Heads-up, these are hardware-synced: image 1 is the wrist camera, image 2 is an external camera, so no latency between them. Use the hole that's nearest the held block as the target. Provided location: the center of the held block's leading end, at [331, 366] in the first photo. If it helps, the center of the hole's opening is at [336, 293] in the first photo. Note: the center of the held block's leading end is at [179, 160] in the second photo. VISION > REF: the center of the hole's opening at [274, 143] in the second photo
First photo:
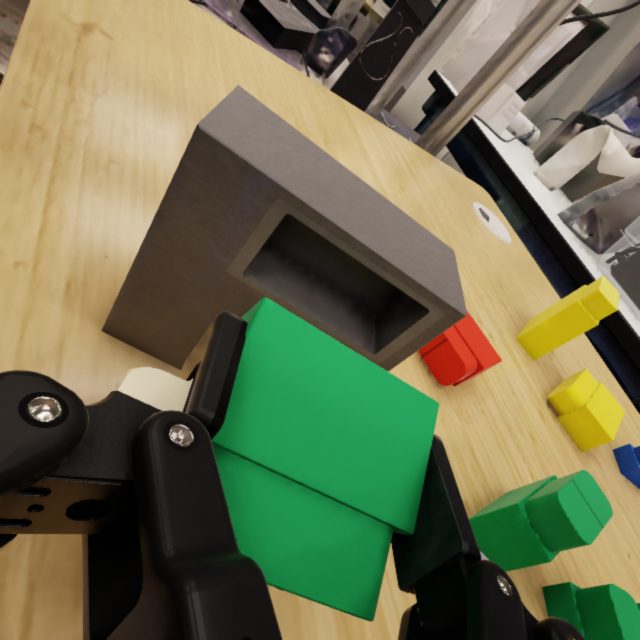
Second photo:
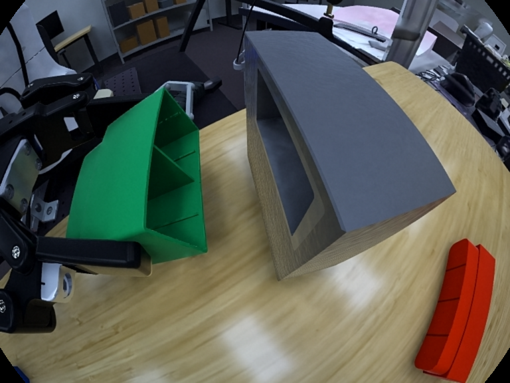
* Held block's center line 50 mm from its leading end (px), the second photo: [103, 200]
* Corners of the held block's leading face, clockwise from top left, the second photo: [163, 85], [199, 129], [208, 253], [142, 230]
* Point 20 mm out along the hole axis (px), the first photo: [330, 329]

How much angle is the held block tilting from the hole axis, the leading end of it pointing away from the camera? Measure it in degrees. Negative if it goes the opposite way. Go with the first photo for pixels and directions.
-17

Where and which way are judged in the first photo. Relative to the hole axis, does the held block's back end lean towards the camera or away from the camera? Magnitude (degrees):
Away, 17°

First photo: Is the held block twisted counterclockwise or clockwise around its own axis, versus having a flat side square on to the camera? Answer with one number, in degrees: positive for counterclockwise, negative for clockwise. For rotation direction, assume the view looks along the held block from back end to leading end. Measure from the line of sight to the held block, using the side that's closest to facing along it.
-25
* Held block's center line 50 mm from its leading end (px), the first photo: [270, 538]

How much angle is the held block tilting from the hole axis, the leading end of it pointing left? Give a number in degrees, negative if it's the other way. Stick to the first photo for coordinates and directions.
-10

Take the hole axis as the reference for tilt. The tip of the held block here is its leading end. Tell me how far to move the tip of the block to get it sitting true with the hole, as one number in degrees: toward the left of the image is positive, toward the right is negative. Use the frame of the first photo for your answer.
10°
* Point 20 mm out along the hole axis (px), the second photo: [222, 151]
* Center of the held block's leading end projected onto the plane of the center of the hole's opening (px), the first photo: [341, 293]
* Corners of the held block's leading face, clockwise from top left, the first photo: [226, 329], [264, 295], [441, 403], [378, 415]
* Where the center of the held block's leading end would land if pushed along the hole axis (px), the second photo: [276, 144]
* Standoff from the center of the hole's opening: 36 mm
